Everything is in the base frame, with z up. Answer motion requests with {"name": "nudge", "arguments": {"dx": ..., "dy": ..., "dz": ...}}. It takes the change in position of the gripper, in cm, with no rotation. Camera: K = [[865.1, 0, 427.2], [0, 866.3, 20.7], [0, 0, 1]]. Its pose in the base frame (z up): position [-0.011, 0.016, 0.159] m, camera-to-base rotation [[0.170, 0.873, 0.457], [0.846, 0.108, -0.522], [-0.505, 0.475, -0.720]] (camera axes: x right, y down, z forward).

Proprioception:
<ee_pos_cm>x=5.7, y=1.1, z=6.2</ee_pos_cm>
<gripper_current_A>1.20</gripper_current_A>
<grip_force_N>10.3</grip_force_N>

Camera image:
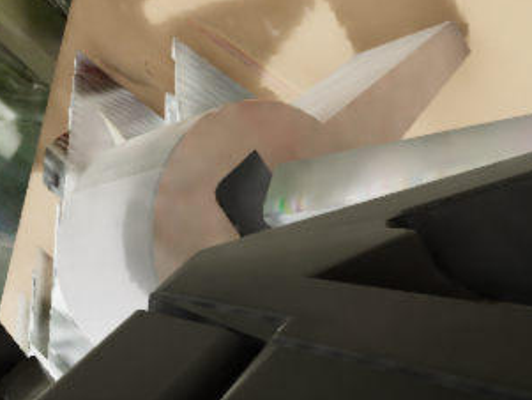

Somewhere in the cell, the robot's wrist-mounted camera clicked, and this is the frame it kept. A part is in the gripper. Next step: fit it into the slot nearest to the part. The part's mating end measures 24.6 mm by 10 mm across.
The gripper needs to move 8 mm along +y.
{"name": "nudge", "arguments": {"dx": 0.0, "dy": 0.8, "dz": 0.0}}
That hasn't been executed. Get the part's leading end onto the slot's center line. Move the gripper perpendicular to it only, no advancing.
{"name": "nudge", "arguments": {"dx": 0.0, "dy": 0.0, "dz": 0.0}}
